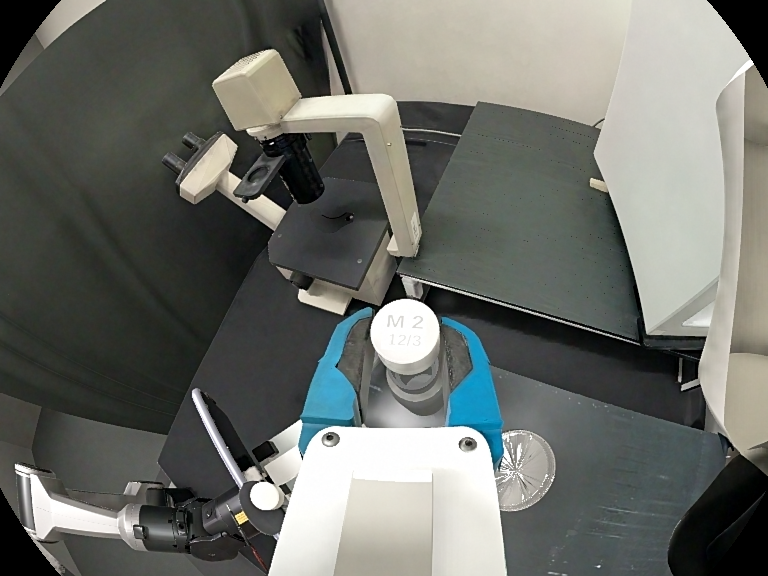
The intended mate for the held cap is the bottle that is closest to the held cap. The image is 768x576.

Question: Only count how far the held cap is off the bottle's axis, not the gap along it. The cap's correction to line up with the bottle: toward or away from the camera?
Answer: Toward
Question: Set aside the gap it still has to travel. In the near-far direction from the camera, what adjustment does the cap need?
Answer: Move it nearer the camera.
